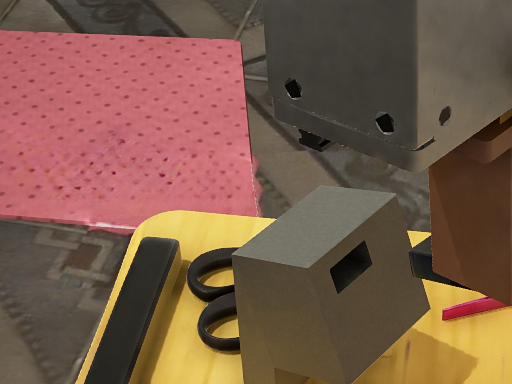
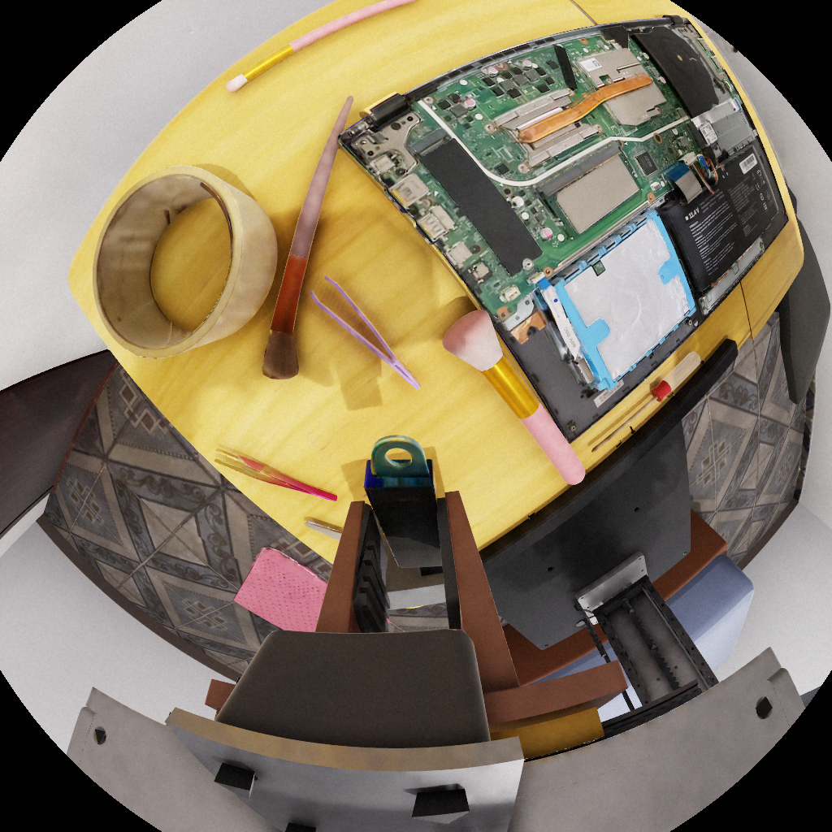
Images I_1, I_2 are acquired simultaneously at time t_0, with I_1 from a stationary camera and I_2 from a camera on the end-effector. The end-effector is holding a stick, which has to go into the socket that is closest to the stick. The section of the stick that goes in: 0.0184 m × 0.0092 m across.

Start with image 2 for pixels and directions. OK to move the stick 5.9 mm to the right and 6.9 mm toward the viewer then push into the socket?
No. That move goes the wrong way. Swing the stick's rear end 3° toward the viewer, pivoting on its leading end. Turn it 7° anticlockwise, as seen from its rear end. Move the stick 5.9 mm to the right and 6.9 mm away from the viewer. Then push it straight in.
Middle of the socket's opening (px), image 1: (351, 266)
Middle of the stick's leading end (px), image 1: (426, 251)
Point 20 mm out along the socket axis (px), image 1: (397, 275)
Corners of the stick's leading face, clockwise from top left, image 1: (407, 250), (442, 226), (445, 251), (411, 276)
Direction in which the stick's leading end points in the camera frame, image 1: [-0.69, -0.14, 0.71]
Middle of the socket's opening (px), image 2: (437, 564)
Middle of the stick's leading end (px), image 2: (421, 557)
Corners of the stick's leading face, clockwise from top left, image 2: (399, 548), (444, 545), (445, 566), (398, 568)
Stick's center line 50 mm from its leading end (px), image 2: (403, 480)
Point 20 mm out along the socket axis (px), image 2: (434, 548)
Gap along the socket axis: 30.1 mm
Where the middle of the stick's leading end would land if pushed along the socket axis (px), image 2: (428, 579)
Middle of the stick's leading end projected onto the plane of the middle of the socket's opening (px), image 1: (355, 240)
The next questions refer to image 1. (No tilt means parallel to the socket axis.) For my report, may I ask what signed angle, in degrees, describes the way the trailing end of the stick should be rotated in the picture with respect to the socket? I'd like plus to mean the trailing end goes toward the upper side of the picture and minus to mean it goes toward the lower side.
+3°
